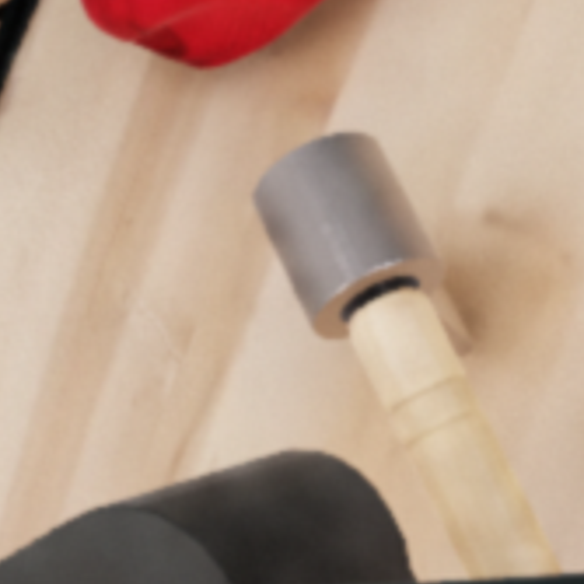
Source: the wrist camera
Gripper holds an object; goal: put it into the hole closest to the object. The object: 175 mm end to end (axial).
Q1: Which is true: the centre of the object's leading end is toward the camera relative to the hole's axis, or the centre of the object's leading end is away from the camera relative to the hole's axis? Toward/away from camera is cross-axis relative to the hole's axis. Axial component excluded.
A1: Toward
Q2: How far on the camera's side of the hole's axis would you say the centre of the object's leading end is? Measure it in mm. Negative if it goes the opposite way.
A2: 13
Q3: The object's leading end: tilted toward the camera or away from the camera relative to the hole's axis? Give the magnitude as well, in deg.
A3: Toward, 11.2°
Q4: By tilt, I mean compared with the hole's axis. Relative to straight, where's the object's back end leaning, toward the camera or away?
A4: It's leaning away from the camera.
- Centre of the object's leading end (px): x=380, y=300
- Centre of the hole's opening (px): x=380, y=300
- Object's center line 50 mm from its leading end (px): x=498, y=536
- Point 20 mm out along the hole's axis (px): x=422, y=384
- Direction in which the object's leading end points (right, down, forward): [-0.45, -0.89, 0.04]
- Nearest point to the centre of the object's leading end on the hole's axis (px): x=390, y=321
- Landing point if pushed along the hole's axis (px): x=369, y=278
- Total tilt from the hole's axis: 11.2°
